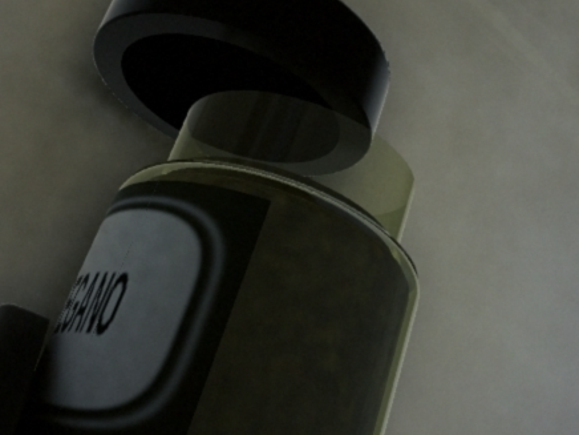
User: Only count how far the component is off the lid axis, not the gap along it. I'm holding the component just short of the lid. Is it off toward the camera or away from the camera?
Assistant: It's off toward the camera.

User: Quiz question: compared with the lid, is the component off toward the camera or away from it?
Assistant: Toward it

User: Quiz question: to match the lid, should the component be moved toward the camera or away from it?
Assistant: Away from it

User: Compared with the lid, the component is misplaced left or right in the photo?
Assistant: Right

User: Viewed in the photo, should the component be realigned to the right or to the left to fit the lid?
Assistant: Left
